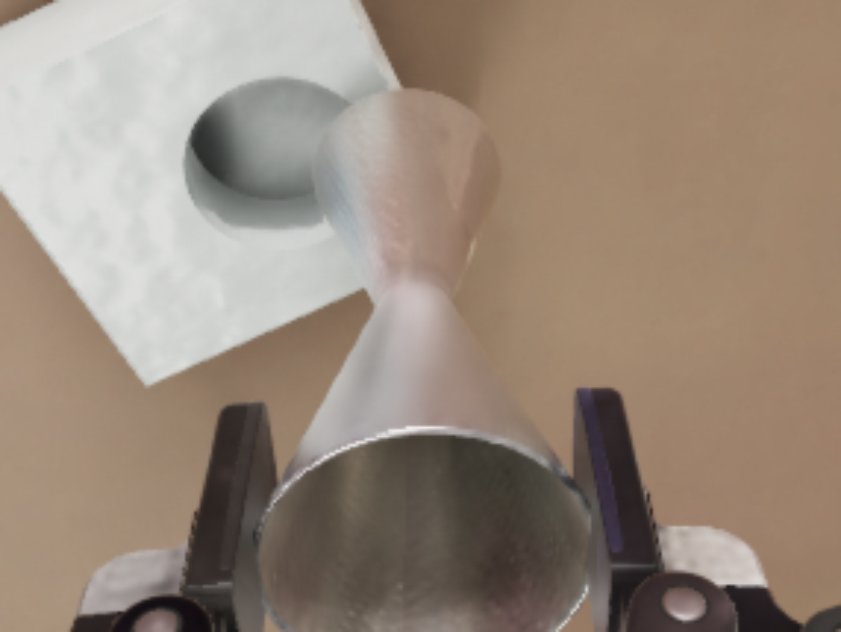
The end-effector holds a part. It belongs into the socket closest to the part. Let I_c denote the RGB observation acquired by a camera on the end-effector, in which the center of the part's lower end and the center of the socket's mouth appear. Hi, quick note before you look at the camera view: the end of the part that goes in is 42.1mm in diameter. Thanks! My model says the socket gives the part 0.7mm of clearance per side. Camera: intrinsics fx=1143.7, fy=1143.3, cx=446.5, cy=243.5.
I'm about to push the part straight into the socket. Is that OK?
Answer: Not yet. Swing the part's rear end 7 degrees right, pivoting on its leading end. Move the part 27.4 mm left and 3.8 mm towards the camera. Then push it straight in.
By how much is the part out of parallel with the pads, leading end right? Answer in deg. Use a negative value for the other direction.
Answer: -2
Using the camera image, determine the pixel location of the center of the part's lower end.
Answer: (407, 176)
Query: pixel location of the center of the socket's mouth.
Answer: (281, 167)
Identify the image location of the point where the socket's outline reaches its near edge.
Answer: (260, 79)
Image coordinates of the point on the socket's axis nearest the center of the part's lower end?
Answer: (283, 185)
